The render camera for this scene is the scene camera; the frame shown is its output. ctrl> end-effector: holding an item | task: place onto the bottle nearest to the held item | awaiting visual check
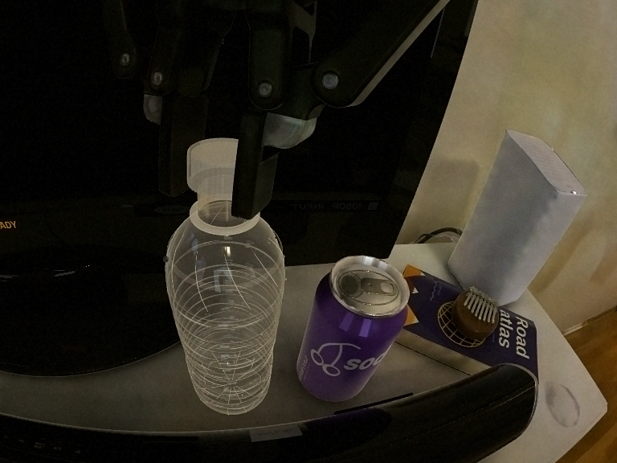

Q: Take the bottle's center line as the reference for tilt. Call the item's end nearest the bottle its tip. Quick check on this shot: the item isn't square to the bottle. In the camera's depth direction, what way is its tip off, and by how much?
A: Toward the camera, 2°

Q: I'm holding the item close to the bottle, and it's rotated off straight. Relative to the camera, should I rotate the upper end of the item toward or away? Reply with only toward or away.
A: toward

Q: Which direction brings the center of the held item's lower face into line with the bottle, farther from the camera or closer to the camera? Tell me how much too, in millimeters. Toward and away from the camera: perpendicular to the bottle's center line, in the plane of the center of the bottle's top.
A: farther, 6.6 mm

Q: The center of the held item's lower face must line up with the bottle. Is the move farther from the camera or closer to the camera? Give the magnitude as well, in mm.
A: farther, 6.6 mm

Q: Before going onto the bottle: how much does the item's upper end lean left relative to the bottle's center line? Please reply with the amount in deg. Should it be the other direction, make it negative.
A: -1
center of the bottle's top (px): [224, 186]
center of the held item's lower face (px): [223, 180]
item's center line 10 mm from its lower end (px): [224, 157]
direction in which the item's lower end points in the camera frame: [-0.16, 0.81, 0.56]
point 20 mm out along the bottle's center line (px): [226, 143]
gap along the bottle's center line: 6.6 mm
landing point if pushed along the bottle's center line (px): [223, 194]
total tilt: 2°
